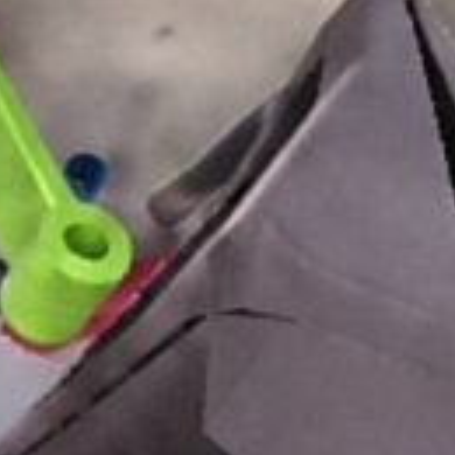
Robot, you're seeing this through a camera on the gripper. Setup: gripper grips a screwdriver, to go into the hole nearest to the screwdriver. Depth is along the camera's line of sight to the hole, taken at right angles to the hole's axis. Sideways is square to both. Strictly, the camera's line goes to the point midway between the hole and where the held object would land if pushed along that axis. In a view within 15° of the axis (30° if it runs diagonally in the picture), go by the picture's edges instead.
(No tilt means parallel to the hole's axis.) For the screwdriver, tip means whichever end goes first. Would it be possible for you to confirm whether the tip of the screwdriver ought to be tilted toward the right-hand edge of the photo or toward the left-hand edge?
It ought to be tilted toward the right-hand edge.

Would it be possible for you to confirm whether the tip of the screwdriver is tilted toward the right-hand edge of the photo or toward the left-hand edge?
It is tilted toward the left-hand edge.

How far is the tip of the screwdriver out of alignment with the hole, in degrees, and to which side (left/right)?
11 degrees, left

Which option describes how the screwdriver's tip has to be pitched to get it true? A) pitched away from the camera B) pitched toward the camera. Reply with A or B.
B

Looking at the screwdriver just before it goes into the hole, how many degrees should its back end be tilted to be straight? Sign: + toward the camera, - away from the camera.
-4°

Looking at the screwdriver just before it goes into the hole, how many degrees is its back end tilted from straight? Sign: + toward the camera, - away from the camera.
+4°

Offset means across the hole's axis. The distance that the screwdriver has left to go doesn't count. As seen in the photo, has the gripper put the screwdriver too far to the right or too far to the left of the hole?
It has put it too far to the right.

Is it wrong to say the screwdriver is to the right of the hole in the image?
No

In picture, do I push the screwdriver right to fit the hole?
No

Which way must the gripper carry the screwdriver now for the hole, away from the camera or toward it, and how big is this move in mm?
Away from the camera, 1.6 mm.
